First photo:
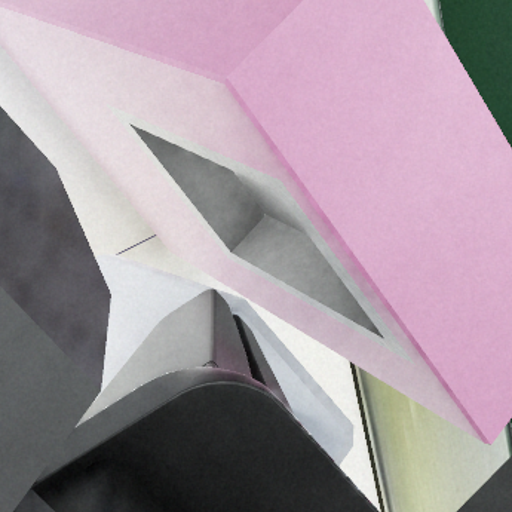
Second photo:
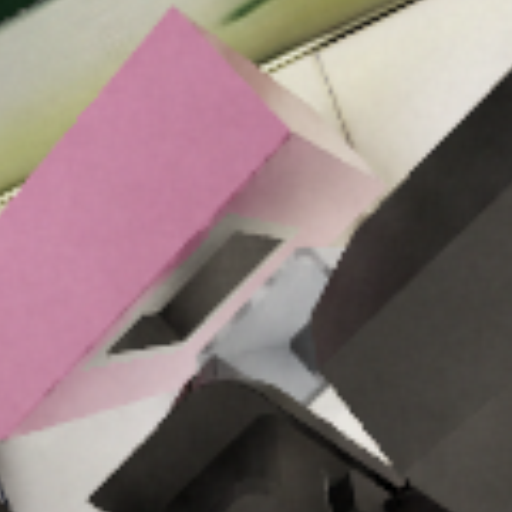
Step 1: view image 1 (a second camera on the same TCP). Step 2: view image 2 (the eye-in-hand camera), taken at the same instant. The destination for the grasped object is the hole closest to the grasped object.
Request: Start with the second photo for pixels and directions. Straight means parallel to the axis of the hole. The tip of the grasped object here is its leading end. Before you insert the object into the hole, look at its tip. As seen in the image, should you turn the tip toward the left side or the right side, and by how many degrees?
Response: The left side, 2 degrees
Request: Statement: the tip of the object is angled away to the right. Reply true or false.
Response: true
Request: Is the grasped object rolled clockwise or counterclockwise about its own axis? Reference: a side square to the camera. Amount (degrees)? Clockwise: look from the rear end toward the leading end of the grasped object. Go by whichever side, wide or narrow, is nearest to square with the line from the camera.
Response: 19° counterclockwise
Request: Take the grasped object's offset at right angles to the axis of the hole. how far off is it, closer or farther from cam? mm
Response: closer, 1 mm
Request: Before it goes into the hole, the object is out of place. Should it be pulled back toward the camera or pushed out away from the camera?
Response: Pushed out
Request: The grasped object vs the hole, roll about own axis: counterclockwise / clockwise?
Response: Counterclockwise
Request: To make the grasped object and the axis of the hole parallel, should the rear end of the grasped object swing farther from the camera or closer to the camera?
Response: Farther
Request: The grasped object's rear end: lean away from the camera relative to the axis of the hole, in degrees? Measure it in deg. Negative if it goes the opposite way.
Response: -5
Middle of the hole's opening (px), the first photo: (249, 225)
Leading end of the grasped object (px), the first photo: (225, 333)
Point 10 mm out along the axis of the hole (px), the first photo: (211, 267)
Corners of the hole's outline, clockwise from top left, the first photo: (128, 123), (274, 189), (385, 339), (231, 252)
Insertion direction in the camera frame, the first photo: [0.66, -0.65, 0.38]
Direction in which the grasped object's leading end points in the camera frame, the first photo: [0.61, -0.65, 0.45]
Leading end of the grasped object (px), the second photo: (290, 298)
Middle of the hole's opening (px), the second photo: (200, 293)
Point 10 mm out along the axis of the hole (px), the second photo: (229, 325)
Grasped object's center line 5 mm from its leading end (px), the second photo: (304, 314)
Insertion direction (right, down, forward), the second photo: [-0.65, -0.75, 0.14]
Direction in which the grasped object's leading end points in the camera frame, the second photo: [-0.61, -0.76, 0.21]
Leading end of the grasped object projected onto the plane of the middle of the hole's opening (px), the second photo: (246, 250)
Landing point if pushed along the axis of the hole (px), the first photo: (280, 271)
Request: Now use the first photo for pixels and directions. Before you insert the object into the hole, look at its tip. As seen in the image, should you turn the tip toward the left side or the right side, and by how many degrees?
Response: The right side, 3 degrees
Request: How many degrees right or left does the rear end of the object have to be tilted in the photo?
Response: 3° left.
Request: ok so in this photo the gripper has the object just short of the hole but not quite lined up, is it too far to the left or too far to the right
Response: too far to the right
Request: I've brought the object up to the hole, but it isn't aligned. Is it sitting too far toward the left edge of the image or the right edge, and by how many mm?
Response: The right edge, 10 mm
